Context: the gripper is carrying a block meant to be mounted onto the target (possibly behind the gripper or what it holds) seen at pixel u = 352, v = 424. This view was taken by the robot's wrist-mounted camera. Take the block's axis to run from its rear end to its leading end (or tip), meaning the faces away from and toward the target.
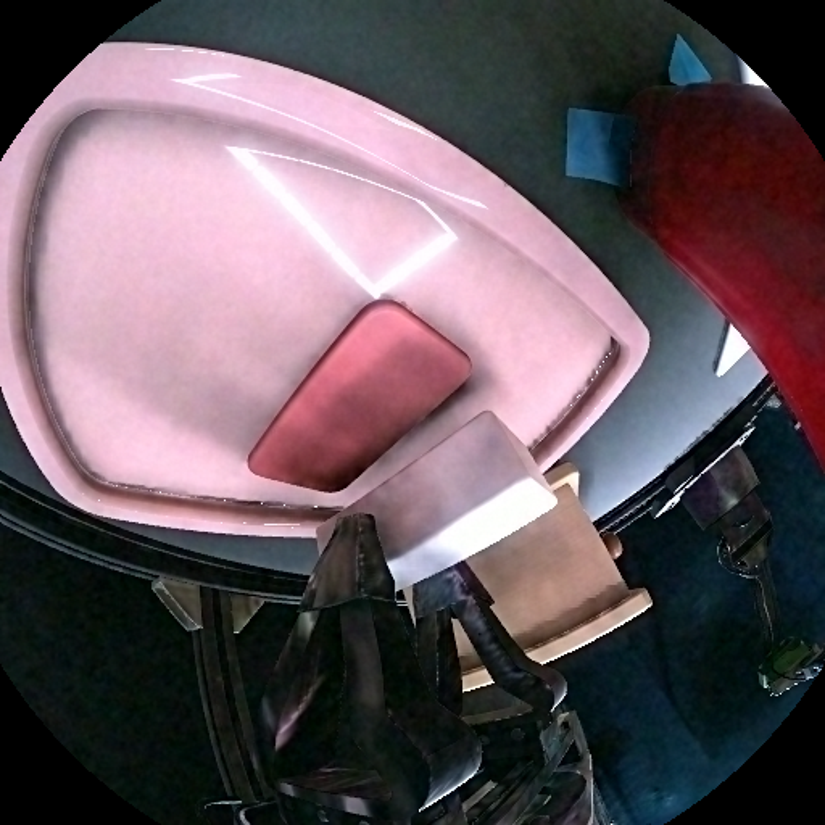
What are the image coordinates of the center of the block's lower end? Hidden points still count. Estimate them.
[416, 487]
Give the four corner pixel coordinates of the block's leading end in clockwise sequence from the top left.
[314, 525], [484, 404], [522, 442], [372, 538]
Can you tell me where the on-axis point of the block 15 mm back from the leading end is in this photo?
[430, 526]
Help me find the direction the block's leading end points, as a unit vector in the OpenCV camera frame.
[-0.28, -0.70, 0.66]
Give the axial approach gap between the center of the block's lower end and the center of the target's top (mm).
17.1
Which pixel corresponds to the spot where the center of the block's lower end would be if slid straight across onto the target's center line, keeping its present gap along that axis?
[363, 468]
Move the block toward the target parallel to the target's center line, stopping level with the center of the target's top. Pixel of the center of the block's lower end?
[402, 447]
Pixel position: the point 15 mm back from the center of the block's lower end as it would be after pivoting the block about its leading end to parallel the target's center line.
[430, 527]
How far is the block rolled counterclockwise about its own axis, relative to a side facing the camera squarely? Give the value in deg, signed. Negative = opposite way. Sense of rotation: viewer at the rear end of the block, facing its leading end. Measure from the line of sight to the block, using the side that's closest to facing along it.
28.1
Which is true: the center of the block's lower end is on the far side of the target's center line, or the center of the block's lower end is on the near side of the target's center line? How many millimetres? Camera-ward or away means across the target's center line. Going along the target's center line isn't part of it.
20.1 mm to the far side
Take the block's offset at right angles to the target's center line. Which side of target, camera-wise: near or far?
Far.
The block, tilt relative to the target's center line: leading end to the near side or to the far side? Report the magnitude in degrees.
1.1° to the far side
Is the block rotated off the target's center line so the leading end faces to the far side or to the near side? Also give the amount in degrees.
1.1° to the far side
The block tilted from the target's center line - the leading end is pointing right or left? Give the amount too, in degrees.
0.7° right
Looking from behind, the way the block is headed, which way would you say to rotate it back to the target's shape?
Counterclockwise.
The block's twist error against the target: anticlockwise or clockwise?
The twist error is clockwise.
